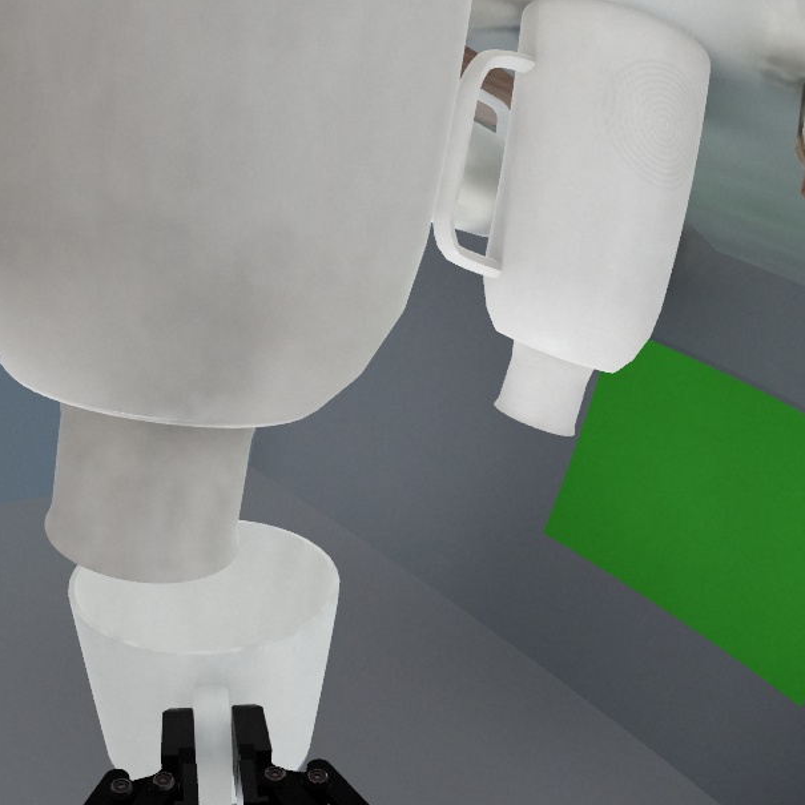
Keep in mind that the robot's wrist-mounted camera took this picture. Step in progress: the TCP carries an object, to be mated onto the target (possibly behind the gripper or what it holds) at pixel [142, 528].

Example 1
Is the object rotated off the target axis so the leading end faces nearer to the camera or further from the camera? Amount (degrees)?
further, 3°
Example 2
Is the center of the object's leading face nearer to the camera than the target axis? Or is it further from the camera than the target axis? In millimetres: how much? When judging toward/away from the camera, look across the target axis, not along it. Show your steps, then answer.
Leading end at (203, 574), target at (142, 528)
Gap along the axis ≈ 16.8 mm
Pushed straight on, it lands at (211, 530)
Its miss has a component of 8.0 px further from the camera
Scale that way ≈ 1.49 px/mm
Offset = 8.0 / 1.49 = 5.4 mm
Final answer: further, 5.4 mm
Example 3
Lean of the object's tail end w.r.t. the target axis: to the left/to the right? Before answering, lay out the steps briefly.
Leading end at (203, 574)
50 mm back along its center line: (207, 690)
If it were straight, that would be at (182, 684)
The difference has a component of 25.1 px to the right
At about 2.65 px/mm, that's 25.1 / 2.65 = 9.5 mm
Its tail end leans asin(9.5 / 50) = 11° that way, so its leading end points to the left
Final answer: right
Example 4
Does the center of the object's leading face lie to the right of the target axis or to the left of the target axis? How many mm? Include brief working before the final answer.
Leading end at (203, 574), target at (142, 528)
Gap along the axis ≈ 16.8 mm
Pushed straight on, it lands at (211, 530)
Its miss has a component of 68.6 px to the right
Scale that way ≈ 3.14 px/mm
Offset = 68.6 / 3.14 = 21.8 mm
Final answer: right, 21.8 mm
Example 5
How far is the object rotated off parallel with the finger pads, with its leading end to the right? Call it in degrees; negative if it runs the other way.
0
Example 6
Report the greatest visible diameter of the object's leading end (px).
271 px
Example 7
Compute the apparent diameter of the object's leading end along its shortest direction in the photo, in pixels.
135 px
